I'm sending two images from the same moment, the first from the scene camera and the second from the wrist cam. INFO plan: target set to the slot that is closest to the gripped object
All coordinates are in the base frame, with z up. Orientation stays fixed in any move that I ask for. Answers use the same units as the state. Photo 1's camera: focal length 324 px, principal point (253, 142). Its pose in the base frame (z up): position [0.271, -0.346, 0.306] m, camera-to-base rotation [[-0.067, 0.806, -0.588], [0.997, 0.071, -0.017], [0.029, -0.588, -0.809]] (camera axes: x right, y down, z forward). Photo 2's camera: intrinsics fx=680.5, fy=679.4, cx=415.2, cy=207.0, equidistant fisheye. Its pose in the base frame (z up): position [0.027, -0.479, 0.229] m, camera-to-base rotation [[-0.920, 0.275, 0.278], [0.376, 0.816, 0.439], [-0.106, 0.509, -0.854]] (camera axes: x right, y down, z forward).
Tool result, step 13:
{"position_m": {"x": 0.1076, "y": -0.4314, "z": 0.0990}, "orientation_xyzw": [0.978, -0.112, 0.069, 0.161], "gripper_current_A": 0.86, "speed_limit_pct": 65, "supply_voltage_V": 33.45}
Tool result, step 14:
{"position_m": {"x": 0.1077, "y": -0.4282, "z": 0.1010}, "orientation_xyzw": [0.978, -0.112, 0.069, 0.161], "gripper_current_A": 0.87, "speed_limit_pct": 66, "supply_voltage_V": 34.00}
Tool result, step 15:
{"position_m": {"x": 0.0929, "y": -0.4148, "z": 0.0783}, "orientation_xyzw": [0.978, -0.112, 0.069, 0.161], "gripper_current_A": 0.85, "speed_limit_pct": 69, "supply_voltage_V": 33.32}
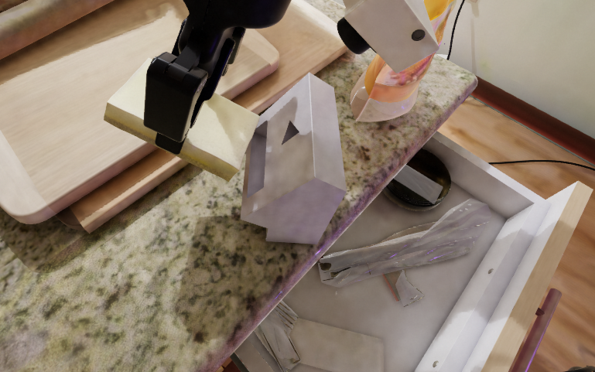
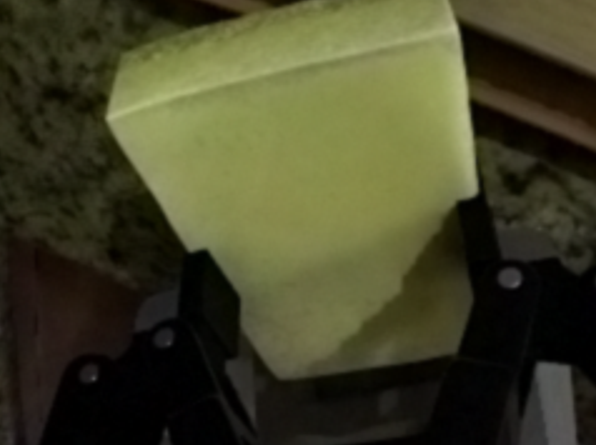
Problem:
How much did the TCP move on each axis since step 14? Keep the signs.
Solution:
{"x": -0.0148, "y": 0.0134, "z": -0.0227}
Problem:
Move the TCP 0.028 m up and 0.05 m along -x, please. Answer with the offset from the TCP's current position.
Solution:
{"x": -0.0500, "y": 0.0000, "z": 0.0280}
